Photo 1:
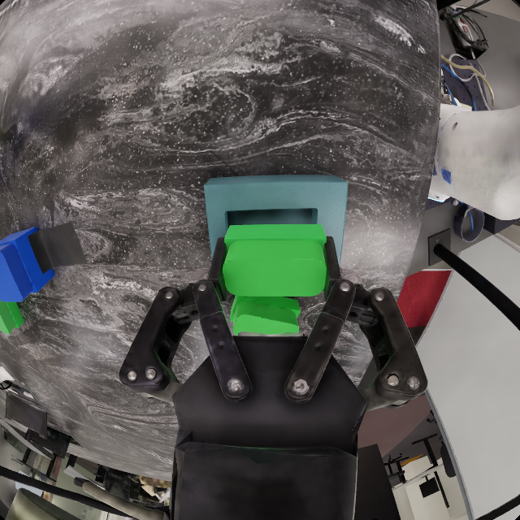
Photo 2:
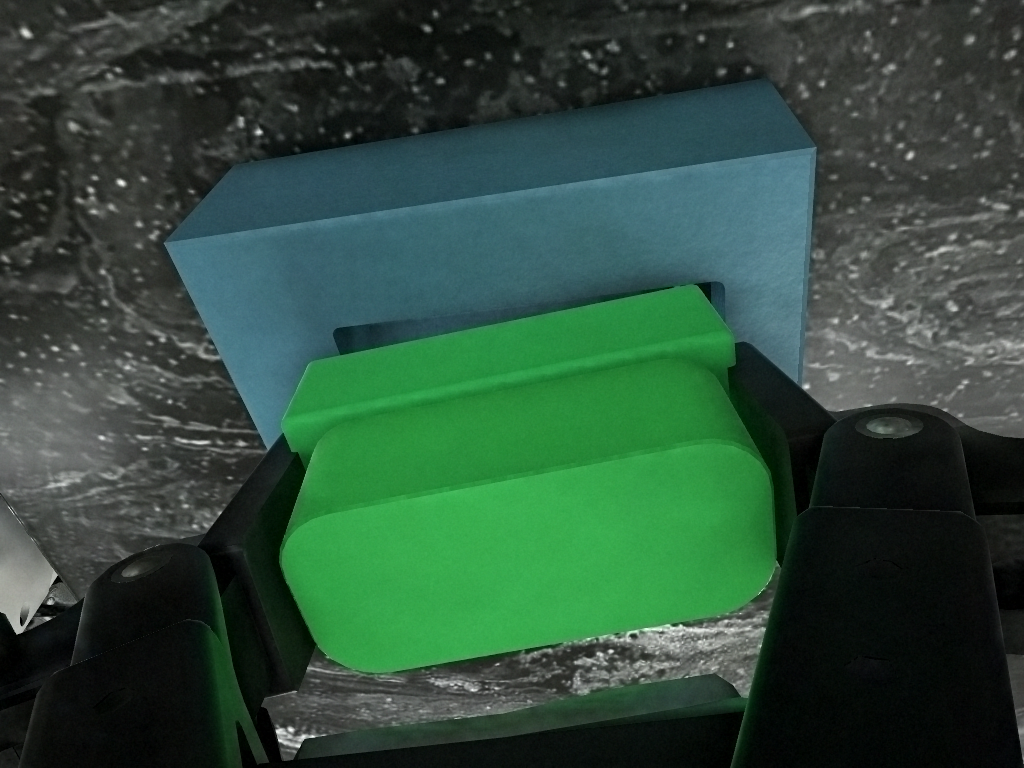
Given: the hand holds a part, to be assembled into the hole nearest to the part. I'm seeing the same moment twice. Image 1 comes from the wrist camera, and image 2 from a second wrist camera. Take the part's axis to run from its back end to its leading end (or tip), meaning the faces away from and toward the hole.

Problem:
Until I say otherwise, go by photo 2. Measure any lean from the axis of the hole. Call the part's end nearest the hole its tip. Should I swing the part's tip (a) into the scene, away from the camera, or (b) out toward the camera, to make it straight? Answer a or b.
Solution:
b
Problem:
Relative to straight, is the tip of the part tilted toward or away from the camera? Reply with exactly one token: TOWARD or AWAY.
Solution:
AWAY
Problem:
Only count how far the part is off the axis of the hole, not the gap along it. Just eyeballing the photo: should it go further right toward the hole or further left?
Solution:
It should go further right.
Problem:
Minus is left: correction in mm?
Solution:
3 mm
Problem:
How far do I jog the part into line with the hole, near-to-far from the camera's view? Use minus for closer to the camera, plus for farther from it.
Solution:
+4 mm
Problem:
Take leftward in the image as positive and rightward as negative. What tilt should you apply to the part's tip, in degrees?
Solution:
-5°
